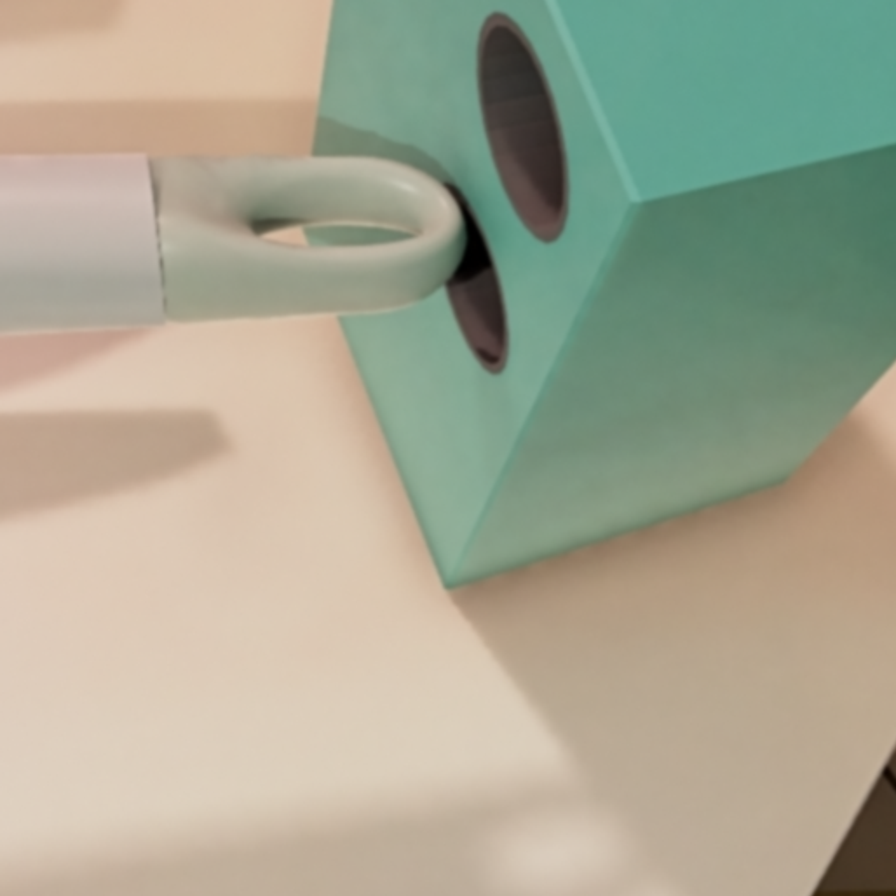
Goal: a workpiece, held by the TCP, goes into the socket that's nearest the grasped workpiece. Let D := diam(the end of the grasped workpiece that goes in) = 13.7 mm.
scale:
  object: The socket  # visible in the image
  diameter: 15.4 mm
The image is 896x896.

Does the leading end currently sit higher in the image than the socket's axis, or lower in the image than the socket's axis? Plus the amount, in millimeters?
higher, 4.1 mm

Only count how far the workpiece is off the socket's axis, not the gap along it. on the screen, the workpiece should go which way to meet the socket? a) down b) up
a

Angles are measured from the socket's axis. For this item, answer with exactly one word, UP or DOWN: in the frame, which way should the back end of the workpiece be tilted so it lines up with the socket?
DOWN

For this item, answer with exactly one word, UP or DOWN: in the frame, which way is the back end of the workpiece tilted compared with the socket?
UP

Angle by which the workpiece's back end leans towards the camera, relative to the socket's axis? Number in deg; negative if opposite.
-5

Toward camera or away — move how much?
5.0 mm away from the camera.

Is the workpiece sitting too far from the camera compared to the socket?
No

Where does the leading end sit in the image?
(465, 231)

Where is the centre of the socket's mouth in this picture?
(470, 280)

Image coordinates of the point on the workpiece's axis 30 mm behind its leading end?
(84, 242)

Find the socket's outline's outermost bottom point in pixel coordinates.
(493, 364)

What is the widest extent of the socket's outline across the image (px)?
177 px

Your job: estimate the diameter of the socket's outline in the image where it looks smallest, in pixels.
49 px

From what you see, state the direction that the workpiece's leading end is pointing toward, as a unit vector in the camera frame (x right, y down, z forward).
[0.92, -0.10, 0.39]

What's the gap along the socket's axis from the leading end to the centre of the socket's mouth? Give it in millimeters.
0.8 mm

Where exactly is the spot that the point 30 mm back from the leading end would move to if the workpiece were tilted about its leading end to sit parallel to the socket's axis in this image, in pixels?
(101, 314)

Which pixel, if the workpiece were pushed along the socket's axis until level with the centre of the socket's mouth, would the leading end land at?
(473, 229)
